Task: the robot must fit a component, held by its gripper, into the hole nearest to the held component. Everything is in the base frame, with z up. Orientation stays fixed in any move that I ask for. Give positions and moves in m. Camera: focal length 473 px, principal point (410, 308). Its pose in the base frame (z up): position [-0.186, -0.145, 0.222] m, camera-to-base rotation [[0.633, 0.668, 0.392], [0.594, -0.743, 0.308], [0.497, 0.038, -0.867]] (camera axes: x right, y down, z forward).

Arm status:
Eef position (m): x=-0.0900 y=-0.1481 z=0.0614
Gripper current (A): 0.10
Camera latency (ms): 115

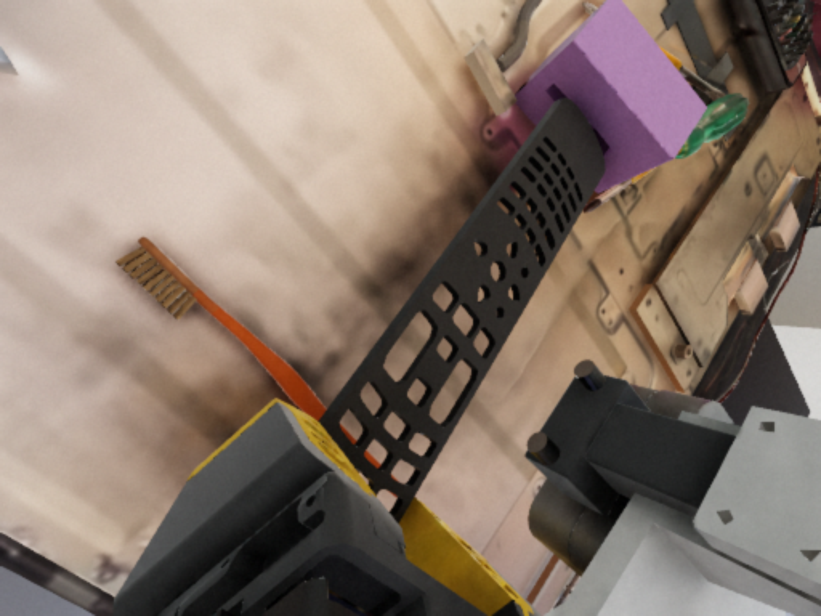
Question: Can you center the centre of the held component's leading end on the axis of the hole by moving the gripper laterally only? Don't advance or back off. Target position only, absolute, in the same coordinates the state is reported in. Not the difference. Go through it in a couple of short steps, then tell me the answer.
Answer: Now at x=-0.0900 y=-0.1481 z=0.0614
Move by x=-0.0049 y=0.0000 z=-0.0034
x: -0.0900 - 0.0049 = -0.0949
y: -0.1481 + 0.0000 = -0.1481
z: 0.0614 - 0.0034 = 0.0580
=> x=-0.0949 y=-0.1481 z=0.0580
